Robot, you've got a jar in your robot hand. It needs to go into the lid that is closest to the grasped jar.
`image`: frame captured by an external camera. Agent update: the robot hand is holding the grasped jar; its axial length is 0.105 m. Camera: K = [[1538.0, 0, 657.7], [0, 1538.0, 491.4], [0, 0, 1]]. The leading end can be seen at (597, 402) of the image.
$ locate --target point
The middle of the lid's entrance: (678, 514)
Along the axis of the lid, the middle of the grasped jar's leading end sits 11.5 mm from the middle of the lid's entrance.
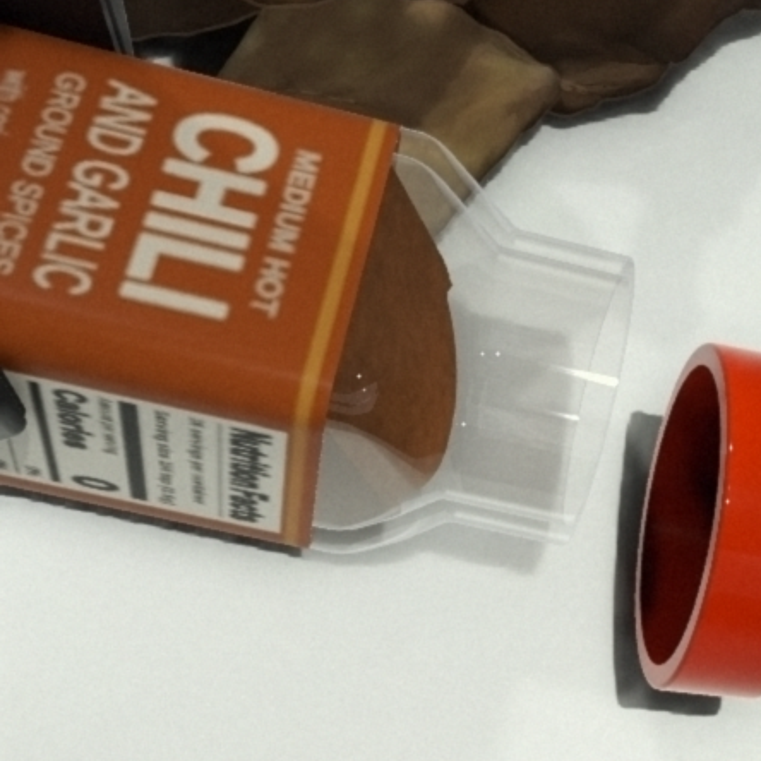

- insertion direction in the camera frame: [0.97, 0.15, 0.20]
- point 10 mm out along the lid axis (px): (600, 502)
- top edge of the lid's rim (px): (702, 361)
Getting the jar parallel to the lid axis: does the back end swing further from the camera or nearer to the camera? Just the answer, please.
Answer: nearer
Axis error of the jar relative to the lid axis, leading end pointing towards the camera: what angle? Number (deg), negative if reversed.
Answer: 2.5
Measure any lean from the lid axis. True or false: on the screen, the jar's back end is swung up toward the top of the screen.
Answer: True
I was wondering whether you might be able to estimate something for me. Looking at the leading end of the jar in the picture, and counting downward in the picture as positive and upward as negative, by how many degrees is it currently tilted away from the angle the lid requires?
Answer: +3.9°
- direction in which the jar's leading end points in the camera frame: [0.96, 0.22, 0.15]
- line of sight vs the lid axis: 77.8°
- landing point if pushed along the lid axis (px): (684, 416)
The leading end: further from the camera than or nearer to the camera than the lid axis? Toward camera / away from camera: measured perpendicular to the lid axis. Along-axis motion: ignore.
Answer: further
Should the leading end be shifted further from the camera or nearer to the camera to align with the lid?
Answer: nearer
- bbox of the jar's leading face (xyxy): [562, 257, 635, 546]
